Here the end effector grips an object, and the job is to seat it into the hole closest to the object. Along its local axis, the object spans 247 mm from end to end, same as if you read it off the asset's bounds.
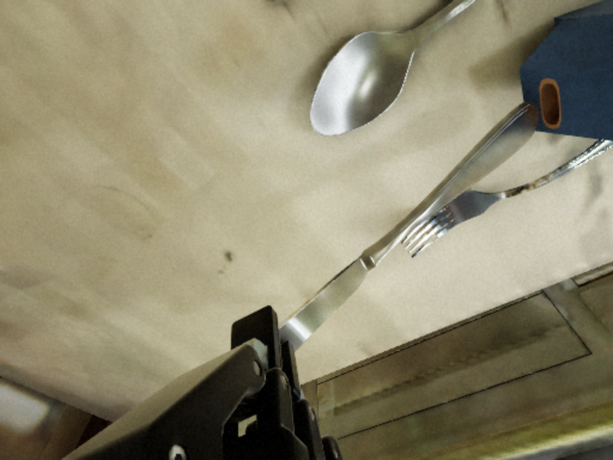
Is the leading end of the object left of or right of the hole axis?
Left

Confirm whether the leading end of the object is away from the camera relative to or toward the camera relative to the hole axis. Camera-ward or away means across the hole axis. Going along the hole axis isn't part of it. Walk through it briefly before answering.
Leading end at [535, 113], hole at [550, 105]
Gap along the axis ≈ 4.0 mm
Pushed straight in, it lands at [539, 107]
Its miss has a component of 7.7 px away from the camera
Scale that way ≈ 1.61 px/mm
Offset = 7.7 / 1.61 = 4.8 mm
Answer: Away

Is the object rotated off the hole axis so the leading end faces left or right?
Right
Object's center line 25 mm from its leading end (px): [501, 143]
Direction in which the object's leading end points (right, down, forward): [0.75, -0.65, 0.11]
